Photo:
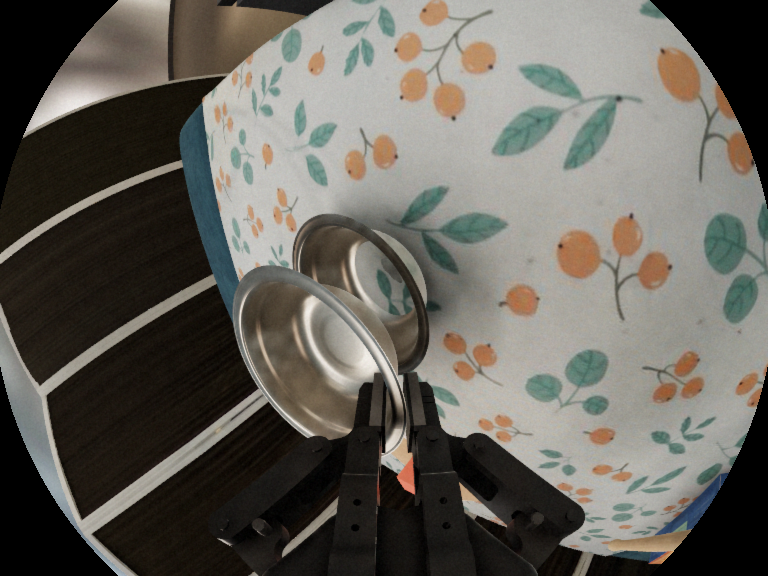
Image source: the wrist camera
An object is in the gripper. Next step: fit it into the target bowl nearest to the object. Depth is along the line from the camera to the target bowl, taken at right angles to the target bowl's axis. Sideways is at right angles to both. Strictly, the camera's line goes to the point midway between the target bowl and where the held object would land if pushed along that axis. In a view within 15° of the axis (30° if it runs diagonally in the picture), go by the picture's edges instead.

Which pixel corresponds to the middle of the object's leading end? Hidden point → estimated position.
[344, 341]

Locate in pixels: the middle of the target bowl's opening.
[348, 303]

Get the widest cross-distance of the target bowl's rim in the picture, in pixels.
163 px

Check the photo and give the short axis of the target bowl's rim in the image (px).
94 px

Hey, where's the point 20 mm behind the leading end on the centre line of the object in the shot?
[326, 356]

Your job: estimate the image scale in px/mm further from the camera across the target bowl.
0.8

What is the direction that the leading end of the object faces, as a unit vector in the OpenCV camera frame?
[0.47, -0.33, 0.82]

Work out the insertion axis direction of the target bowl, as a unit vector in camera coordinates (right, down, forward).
[0.60, -0.44, 0.66]

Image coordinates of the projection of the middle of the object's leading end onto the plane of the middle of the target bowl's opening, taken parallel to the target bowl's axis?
[364, 325]

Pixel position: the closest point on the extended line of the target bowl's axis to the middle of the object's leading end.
[327, 318]

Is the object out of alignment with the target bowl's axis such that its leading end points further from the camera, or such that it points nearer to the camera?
further

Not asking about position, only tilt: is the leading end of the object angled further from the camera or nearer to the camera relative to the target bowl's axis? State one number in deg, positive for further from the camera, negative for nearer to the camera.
13

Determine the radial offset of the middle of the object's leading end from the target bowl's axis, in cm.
2.0 cm
